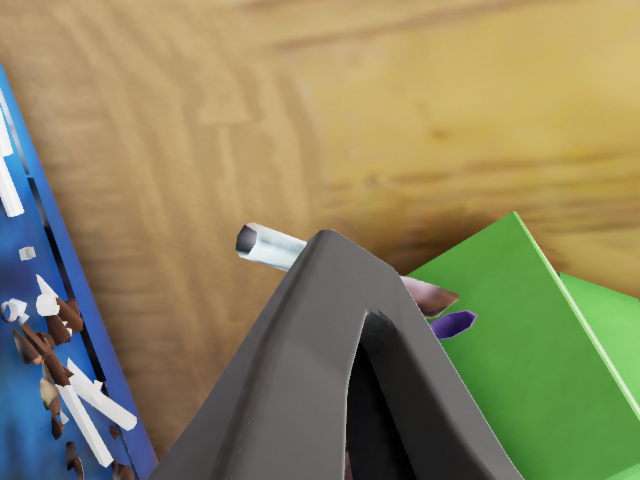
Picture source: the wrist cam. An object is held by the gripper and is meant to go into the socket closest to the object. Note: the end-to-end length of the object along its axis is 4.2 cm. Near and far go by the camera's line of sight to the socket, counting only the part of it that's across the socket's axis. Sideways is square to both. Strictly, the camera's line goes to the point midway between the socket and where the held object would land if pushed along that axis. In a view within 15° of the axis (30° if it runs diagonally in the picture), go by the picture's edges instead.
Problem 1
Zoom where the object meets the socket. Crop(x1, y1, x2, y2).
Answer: crop(380, 230, 520, 370)
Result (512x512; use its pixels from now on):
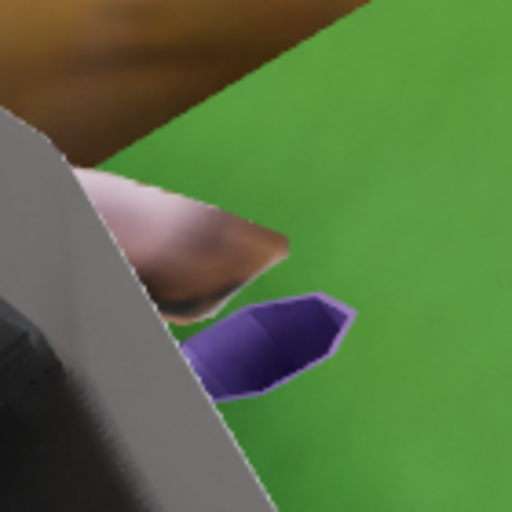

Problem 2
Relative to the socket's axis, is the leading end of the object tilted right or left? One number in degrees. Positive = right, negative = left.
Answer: 19.4

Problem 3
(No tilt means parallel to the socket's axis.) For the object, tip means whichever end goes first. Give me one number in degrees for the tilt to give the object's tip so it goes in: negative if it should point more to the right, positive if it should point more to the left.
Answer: +19.4°

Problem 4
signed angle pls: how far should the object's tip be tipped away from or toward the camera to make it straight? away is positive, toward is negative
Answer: -7.3°

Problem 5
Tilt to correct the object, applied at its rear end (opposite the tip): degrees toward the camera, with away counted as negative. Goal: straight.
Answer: -7.3°

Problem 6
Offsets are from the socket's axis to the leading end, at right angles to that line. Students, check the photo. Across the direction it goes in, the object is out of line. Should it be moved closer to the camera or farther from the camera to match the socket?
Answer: Closer

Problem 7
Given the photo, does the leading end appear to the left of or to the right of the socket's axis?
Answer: right

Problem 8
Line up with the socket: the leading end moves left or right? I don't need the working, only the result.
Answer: left
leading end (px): (247, 288)
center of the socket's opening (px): (254, 349)
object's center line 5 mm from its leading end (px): (177, 264)
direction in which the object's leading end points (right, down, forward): [0.74, 0.27, 0.62]
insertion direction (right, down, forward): [0.56, 0.59, 0.58]
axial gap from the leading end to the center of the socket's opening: 2.6 mm
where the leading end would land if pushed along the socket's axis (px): (273, 318)
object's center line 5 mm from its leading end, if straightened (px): (195, 228)
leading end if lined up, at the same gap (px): (228, 319)
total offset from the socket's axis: 1.7 mm
